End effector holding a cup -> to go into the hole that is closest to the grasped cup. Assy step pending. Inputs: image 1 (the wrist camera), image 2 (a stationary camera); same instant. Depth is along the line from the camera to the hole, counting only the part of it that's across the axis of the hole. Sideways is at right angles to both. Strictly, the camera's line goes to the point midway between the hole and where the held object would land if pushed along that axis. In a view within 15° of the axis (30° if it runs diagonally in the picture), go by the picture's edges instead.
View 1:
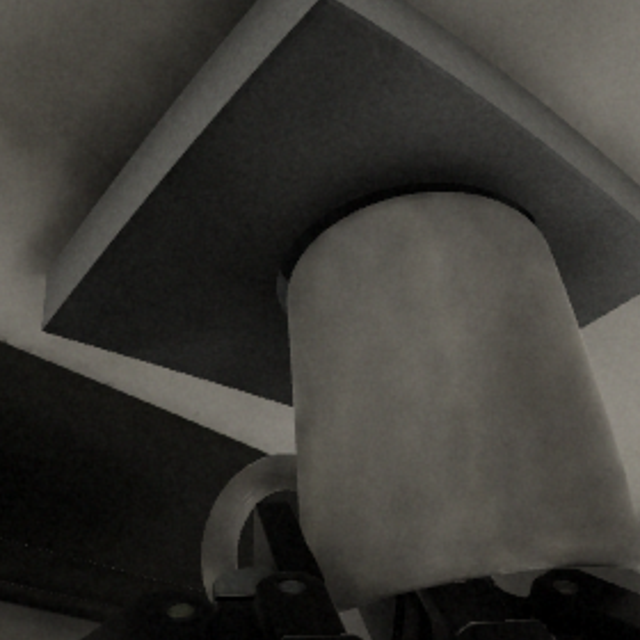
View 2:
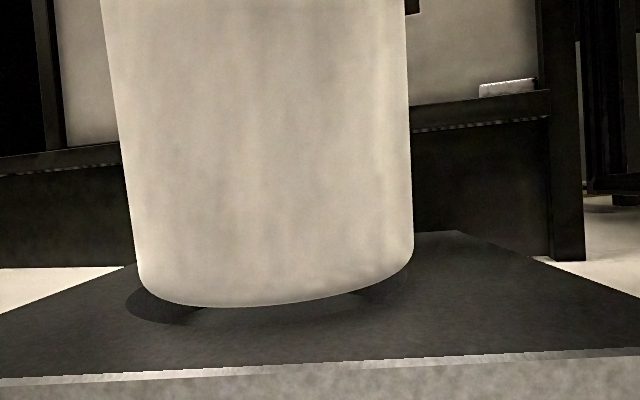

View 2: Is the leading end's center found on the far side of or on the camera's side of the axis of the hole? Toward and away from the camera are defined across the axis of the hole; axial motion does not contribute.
Camera's side

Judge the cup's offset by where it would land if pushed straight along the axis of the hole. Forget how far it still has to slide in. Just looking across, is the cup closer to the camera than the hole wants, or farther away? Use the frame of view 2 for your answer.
closer

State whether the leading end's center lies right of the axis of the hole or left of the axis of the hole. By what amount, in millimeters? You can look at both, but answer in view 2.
Right, 2.7 mm

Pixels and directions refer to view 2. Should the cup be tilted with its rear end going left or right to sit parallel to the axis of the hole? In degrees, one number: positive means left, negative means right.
-1

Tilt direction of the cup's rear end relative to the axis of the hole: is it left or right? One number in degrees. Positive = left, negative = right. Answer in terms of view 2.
+1
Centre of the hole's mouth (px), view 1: (414, 279)
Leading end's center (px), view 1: (417, 274)
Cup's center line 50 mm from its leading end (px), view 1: (457, 468)
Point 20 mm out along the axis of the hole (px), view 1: (428, 348)
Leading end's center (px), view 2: (283, 271)
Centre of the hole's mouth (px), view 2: (272, 277)
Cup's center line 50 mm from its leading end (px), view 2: (264, 65)
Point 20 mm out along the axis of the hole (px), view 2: (266, 199)
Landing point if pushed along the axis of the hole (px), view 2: (283, 280)
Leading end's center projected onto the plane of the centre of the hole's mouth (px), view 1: (416, 266)

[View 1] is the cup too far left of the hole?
no
